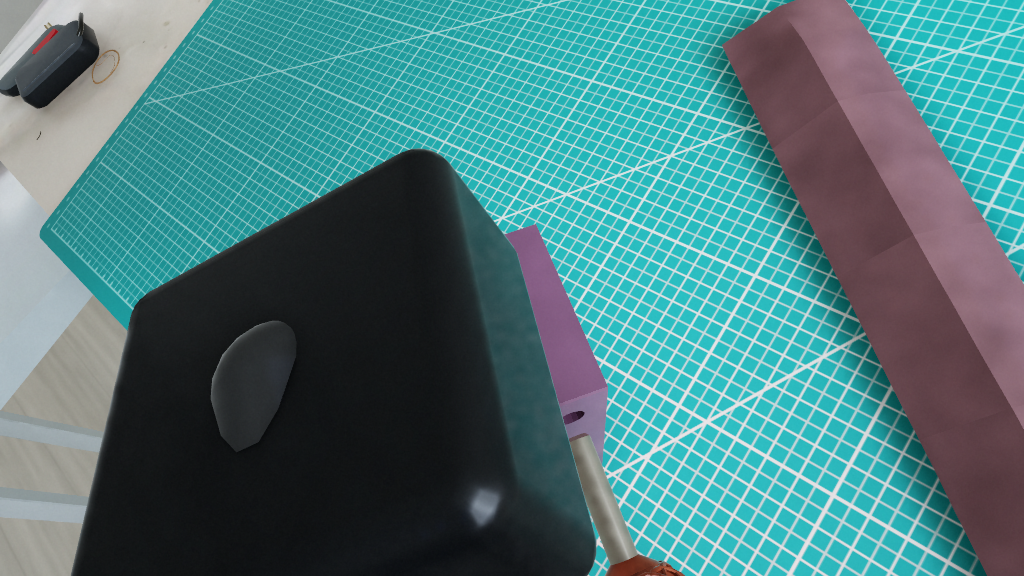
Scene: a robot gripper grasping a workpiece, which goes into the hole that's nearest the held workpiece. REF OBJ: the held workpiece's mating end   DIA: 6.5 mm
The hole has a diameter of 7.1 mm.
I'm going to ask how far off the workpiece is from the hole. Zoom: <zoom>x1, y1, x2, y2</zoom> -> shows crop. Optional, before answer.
<zoom>460, 360, 650, 550</zoom>
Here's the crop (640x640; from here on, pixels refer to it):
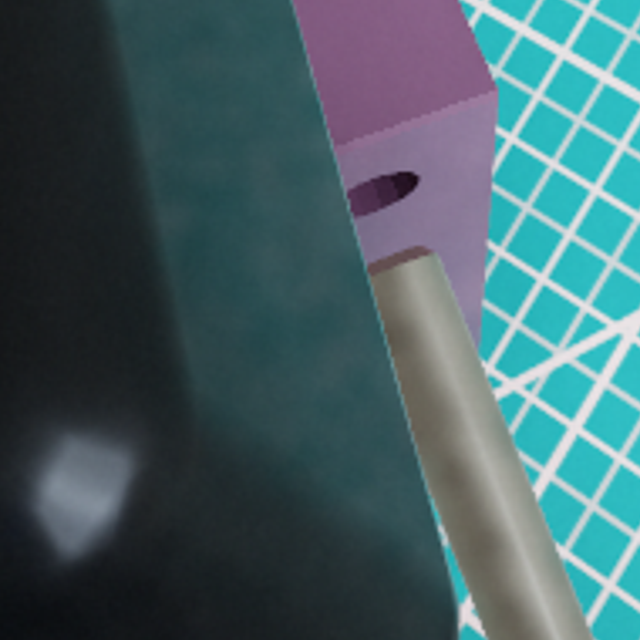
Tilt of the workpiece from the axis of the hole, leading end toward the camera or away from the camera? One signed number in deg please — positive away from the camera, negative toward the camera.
-12.6
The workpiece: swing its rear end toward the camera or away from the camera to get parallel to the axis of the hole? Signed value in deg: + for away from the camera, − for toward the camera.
-12.6
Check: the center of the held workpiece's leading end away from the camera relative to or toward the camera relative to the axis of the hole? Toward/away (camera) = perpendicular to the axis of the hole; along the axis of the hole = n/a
toward
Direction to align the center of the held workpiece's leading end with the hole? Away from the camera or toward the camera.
away
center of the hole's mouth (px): (373, 195)
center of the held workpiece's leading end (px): (388, 258)
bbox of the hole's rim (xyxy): [326, 172, 419, 219]
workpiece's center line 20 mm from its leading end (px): (501, 543)
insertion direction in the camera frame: [-0.32, -0.80, 0.50]
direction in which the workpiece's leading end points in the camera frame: [-0.35, -0.89, 0.30]
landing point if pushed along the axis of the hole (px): (359, 185)
